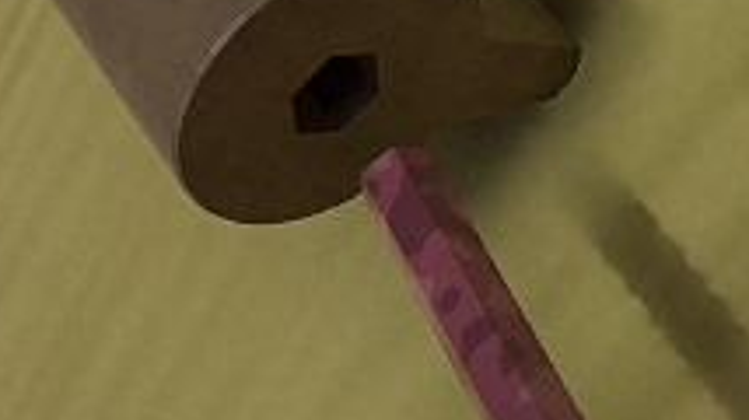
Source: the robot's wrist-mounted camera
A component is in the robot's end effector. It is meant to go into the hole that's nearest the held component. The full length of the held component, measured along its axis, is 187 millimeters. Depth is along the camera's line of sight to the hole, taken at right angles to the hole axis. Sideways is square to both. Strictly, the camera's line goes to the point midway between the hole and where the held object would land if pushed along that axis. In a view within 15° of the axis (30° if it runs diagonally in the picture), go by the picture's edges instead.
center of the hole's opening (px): [335, 94]
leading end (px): [396, 175]
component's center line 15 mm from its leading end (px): [466, 300]
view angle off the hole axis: 53.8 deg
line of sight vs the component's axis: 49.8 deg
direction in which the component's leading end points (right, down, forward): [-0.37, -0.71, 0.59]
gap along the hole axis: 8.8 mm
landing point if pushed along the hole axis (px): [343, 109]
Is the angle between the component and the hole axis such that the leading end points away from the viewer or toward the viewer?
away
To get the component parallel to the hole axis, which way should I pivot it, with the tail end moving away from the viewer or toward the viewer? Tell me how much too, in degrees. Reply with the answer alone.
7.6 deg away
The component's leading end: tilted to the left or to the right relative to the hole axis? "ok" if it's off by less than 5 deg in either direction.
right
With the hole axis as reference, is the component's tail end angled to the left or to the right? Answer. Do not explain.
left
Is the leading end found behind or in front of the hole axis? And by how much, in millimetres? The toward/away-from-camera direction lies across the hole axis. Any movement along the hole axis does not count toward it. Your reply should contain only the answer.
2.4 mm behind
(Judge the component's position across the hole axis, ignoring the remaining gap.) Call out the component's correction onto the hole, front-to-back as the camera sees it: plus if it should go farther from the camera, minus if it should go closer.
-2.4 mm
